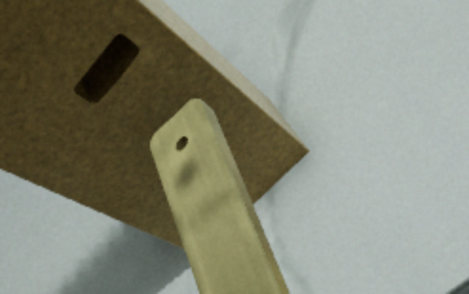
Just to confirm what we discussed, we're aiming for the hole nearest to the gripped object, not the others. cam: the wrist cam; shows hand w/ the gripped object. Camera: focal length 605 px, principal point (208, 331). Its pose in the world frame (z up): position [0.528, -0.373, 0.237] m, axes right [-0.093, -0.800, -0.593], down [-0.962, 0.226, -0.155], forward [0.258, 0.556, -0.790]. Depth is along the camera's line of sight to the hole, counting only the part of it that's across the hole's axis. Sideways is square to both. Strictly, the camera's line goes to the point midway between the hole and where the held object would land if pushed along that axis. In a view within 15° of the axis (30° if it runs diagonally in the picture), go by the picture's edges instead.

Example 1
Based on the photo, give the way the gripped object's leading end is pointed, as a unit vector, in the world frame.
[0.94, 0.32, -0.14]
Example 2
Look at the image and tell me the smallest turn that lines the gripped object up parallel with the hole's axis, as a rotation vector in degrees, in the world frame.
[3, -7, 6]
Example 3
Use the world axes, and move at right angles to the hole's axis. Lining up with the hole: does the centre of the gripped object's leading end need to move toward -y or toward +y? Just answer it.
+y
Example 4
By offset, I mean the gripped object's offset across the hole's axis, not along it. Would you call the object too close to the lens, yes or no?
No
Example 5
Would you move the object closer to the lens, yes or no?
Yes
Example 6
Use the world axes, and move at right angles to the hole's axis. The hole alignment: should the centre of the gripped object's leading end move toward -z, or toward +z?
+z
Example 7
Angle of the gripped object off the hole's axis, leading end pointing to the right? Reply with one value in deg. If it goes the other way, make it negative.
8
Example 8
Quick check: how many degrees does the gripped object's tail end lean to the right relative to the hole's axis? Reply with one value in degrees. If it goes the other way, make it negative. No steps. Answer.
-8
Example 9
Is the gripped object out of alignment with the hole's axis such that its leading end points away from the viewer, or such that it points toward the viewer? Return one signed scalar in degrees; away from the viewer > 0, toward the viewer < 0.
6
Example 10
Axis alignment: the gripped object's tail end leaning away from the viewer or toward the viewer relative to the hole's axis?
Toward
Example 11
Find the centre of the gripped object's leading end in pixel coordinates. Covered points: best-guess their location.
(179, 122)
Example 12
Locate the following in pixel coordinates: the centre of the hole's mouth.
(107, 70)
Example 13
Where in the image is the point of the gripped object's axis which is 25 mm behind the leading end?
(199, 174)
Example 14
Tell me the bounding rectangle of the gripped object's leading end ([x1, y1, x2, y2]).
[152, 96, 206, 145]
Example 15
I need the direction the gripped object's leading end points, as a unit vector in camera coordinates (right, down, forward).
[-0.26, -0.81, 0.53]
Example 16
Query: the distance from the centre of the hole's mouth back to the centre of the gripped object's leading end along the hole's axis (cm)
2.98
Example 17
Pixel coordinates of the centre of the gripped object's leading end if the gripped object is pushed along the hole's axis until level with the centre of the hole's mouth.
(145, 68)
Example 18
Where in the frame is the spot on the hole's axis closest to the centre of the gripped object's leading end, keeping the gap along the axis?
(139, 126)
